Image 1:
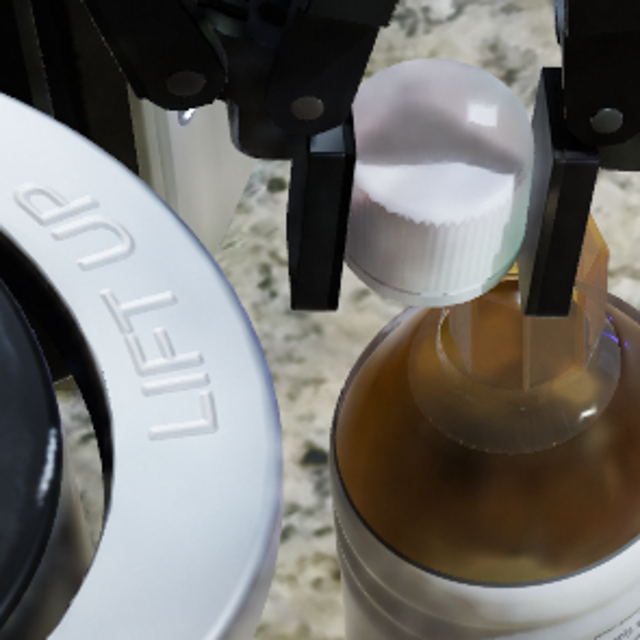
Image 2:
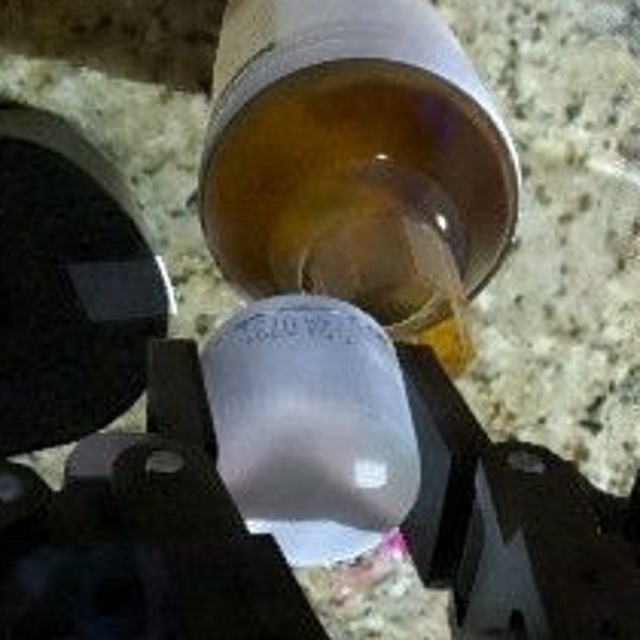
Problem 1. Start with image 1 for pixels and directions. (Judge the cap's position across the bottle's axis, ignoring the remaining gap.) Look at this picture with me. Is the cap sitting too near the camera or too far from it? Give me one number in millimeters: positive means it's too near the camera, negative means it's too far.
+3 mm
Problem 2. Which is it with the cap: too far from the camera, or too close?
Too close to the camera, 3 mm.
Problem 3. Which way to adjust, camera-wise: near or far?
Far.
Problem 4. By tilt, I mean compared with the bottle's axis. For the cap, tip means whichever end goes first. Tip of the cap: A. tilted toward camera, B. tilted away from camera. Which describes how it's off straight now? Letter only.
B
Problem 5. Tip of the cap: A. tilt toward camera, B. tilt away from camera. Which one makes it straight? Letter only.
A
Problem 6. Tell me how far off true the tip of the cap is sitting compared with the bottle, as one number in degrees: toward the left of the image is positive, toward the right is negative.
4°
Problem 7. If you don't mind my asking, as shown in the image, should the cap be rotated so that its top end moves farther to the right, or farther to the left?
Its top end should move 4° farther to the left.
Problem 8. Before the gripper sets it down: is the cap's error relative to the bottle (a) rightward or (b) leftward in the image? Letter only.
b
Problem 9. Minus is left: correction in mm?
16 mm
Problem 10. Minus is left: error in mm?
-16 mm
